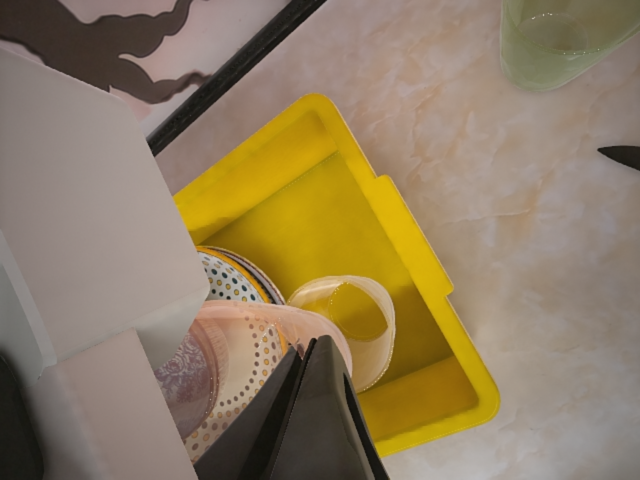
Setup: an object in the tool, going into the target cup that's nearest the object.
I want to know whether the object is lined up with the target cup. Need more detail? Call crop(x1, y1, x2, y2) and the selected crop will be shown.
crop(160, 190, 450, 480)
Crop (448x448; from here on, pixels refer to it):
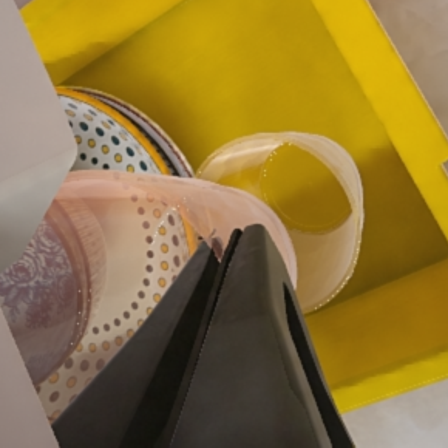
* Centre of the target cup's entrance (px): (267, 226)
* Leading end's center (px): (220, 265)
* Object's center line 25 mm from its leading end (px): (195, 281)
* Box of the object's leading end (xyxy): [150, 186, 297, 348]
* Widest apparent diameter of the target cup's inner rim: 180 px
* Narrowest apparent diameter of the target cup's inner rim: 161 px
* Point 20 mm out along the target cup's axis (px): (253, 239)
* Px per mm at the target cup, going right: 2.1
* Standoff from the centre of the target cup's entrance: 39 mm
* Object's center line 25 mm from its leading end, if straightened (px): (194, 290)
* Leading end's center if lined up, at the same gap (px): (238, 254)
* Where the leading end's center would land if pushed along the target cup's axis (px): (252, 235)
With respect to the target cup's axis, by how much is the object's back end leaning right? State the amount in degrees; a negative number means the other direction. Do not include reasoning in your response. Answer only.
1
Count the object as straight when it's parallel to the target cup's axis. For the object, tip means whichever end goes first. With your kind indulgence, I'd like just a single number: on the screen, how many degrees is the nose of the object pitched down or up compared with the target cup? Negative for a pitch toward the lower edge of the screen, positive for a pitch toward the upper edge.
-8°
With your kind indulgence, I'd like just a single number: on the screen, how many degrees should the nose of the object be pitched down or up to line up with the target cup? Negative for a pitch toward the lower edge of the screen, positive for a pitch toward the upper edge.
+8°
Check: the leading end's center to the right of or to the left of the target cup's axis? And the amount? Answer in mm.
7 mm left
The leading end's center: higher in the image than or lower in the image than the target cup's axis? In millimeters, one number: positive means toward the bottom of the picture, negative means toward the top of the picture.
5
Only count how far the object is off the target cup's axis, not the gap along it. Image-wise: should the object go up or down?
Up
